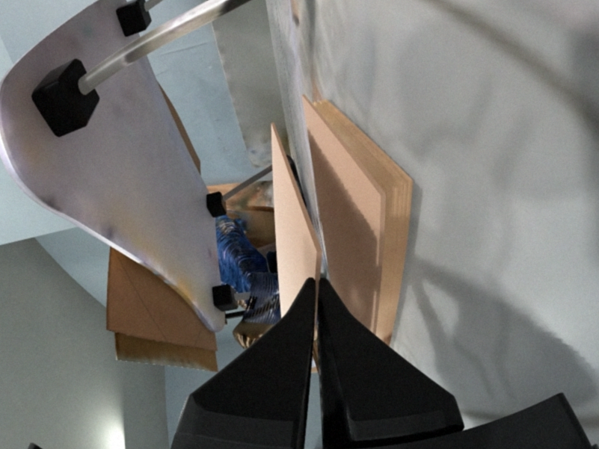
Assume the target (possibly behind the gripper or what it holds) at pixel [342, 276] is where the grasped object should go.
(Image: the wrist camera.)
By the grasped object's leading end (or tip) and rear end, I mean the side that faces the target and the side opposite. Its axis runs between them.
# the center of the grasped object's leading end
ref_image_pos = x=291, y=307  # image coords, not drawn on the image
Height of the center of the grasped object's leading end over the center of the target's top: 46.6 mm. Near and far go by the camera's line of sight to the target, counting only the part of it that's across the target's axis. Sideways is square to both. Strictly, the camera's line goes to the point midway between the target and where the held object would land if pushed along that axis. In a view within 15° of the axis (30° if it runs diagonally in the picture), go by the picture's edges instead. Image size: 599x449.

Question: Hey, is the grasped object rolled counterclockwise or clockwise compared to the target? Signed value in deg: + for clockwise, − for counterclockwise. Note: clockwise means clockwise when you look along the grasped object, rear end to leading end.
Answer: -1

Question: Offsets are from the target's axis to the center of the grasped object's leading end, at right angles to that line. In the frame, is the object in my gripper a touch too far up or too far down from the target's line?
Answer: down

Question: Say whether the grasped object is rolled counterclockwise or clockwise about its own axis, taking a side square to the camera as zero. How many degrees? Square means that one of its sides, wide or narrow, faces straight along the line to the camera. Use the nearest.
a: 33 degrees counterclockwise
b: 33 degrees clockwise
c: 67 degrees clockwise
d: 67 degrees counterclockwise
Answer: a

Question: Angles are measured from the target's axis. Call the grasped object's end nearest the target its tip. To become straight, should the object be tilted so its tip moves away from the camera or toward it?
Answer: It should be tilted so its tip moves toward the camera.

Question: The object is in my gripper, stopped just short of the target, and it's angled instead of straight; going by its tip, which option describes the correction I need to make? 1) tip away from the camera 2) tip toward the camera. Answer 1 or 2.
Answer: 2

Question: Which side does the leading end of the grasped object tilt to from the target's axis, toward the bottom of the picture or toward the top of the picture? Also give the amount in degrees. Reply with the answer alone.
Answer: down, 5 degrees

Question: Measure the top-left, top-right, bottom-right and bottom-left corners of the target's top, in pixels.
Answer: x=300, y=89, x=378, y=196, x=366, y=390, x=332, y=296

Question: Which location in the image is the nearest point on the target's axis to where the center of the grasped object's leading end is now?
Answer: x=286, y=291

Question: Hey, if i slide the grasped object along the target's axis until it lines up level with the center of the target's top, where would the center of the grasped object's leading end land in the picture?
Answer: x=346, y=292
